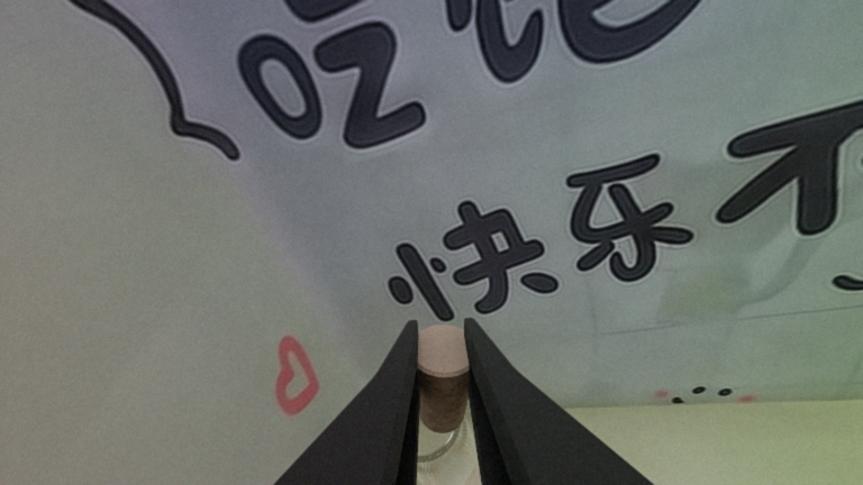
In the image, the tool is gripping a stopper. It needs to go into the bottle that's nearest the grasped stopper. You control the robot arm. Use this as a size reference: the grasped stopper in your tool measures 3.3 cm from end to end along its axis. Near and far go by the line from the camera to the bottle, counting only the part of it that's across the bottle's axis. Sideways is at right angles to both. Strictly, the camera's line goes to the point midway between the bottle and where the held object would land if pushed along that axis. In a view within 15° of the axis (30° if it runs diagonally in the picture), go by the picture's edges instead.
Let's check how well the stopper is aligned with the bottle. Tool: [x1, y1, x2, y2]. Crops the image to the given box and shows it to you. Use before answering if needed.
[360, 300, 540, 480]
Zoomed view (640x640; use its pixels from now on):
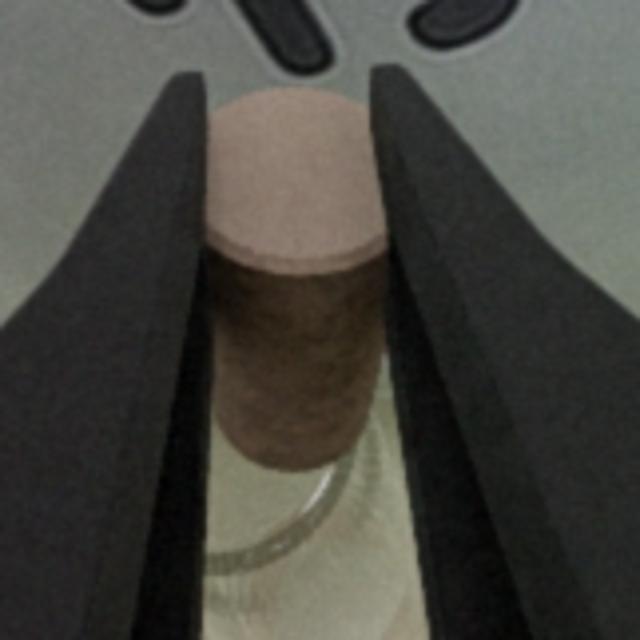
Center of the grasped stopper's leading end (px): (290, 399)
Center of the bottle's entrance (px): (231, 425)
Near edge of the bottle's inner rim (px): (280, 515)
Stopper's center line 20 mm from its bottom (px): (294, 267)
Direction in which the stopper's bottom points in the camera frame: [0.00, 0.89, 0.46]
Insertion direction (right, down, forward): [0.29, 0.79, 0.54]
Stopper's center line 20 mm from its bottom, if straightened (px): (234, 293)
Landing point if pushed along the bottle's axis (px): (297, 411)
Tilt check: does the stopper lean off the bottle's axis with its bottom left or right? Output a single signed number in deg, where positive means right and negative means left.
-18
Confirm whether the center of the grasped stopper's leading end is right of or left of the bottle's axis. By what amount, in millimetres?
6.6 mm right
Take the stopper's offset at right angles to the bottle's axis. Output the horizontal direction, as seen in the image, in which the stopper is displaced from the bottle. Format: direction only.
right
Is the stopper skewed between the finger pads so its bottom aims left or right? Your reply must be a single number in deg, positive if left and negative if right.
2
